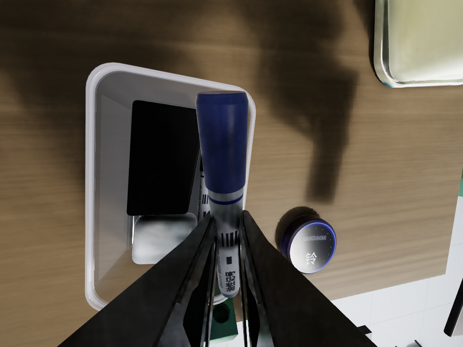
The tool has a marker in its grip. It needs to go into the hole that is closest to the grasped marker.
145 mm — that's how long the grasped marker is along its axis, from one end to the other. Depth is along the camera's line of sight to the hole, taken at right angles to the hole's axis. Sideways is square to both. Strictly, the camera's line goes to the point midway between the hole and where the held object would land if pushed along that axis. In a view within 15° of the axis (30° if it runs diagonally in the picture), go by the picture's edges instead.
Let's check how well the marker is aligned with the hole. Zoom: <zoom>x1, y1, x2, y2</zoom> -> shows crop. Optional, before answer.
<zoom>160, 217, 290, 347</zoom>
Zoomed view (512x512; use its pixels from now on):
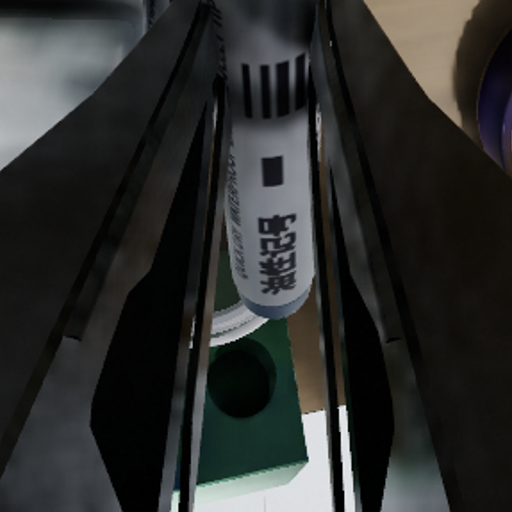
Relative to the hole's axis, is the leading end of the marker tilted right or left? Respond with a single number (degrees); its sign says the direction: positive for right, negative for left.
12
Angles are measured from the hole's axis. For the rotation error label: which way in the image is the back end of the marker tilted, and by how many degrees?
Left, 12°
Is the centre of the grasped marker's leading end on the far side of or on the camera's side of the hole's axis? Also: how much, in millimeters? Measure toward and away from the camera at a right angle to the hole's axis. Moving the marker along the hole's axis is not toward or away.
2 mm to the far side
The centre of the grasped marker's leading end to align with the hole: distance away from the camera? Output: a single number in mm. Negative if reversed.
-2
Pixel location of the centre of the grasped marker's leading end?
(274, 282)
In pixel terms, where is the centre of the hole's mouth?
(241, 376)
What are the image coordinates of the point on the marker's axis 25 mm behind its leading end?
(271, 217)
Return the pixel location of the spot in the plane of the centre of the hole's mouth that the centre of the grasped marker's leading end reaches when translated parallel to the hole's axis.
(239, 360)
